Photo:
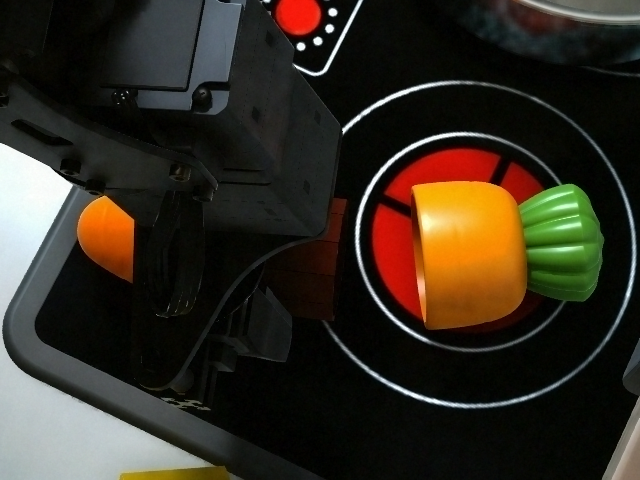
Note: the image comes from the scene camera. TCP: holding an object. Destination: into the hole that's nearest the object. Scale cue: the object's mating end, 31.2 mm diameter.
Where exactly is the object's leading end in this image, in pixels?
(341, 260)

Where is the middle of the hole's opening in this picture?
(418, 258)

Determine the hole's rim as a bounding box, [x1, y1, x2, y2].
[411, 193, 426, 322]

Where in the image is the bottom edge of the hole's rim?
(425, 323)

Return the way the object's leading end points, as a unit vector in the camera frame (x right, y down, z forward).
[0.99, 0.13, -0.07]

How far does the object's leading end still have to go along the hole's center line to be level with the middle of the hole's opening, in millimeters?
20.0 mm

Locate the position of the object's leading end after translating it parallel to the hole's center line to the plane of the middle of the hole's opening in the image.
(419, 252)

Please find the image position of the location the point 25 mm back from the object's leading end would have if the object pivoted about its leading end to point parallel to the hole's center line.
(243, 270)

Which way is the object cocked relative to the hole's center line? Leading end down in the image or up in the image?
down

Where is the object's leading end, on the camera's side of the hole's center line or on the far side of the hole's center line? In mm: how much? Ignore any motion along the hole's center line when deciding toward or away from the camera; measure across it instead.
Can't tell exactly from this view: somewhere between 10.0 mm to the camera's side and 10.0 mm to the far side. I'd look again from closer, or from another side.

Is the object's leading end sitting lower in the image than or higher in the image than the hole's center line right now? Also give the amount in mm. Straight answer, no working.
1.4 mm higher

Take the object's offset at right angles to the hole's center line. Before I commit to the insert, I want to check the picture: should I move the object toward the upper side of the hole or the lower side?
Move it toward the lower side in the picture.

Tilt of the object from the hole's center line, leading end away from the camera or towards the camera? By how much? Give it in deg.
4 deg towards

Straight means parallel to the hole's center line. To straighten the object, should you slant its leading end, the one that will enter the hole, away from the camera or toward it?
away
